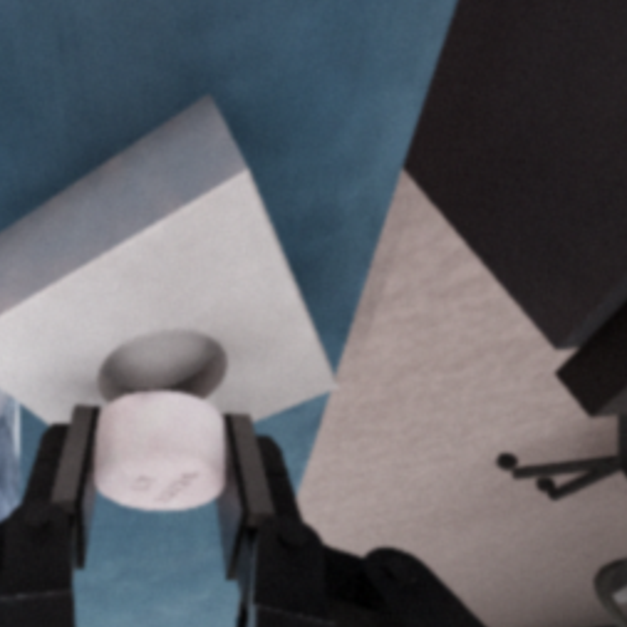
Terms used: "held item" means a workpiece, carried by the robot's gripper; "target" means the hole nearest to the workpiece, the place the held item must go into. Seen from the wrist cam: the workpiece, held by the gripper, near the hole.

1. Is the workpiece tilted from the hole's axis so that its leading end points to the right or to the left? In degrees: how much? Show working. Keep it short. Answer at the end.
Leading end at [160, 425]
10 mm back along its center line: [159, 459]
If it were straight, that would be at [166, 457]
The difference has a component of 7.8 px to the left
At about 4.04 px/mm, that's 7.8 / 4.04 = 1.9 mm
Its back end leans asin(1.9 / 10) = 11° that way, so its leading end points to the right
Answer: 11° right
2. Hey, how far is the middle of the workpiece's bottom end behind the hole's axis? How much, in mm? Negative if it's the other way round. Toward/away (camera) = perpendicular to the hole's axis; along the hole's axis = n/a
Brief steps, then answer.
Leading end at [160, 425], hole at [162, 376]
Gap along the axis ≈ 13.6 mm
Pushed straight in, it lands at [151, 385]
Its miss has a component of 6.0 px away from the viewer
Scale that way ≈ 2.33 px/mm
Offset = 6.0 / 2.33 = 2.6 mm
Answer: 2.6
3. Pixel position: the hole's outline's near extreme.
[153, 331]
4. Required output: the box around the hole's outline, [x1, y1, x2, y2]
[97, 328, 227, 416]
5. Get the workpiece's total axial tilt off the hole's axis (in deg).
12
